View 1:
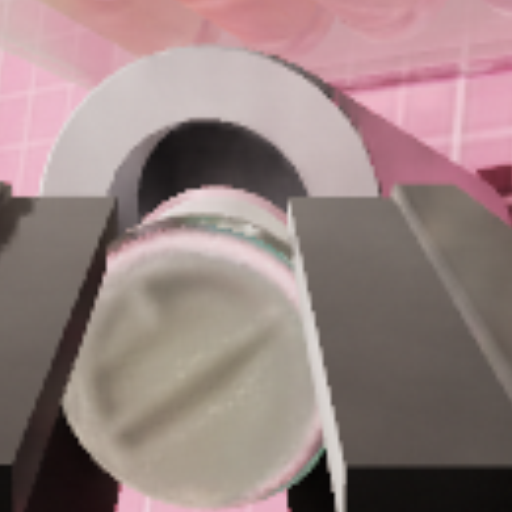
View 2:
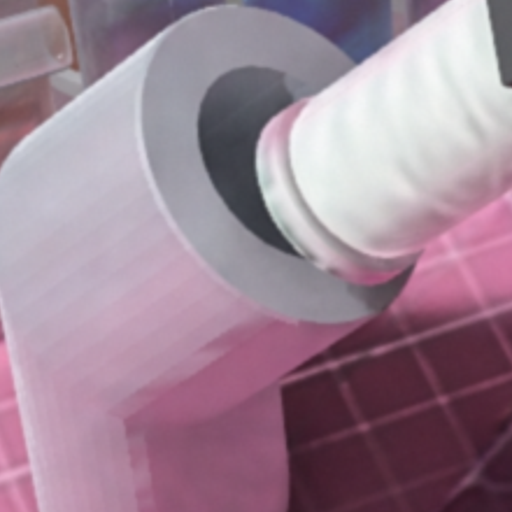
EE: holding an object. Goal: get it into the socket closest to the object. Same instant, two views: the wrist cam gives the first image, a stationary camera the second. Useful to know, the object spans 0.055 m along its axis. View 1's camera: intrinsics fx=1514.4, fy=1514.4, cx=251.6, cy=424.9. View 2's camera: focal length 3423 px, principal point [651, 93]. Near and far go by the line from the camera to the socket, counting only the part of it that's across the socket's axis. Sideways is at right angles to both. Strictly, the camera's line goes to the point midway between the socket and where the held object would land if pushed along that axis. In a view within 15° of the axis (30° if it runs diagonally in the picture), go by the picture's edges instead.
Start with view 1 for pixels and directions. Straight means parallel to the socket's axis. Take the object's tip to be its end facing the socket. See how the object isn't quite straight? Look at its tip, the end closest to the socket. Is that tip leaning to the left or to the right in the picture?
Left
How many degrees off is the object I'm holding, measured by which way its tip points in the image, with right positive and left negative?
-3°
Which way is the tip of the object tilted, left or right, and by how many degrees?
Left, 3 degrees
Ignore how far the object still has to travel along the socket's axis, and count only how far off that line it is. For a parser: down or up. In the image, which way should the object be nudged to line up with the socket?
up
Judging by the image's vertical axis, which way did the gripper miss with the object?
Down
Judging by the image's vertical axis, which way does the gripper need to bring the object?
Up
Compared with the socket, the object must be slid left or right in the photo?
Left
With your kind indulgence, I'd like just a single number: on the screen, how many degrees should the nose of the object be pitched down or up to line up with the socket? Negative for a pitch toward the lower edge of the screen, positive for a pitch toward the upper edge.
+4°
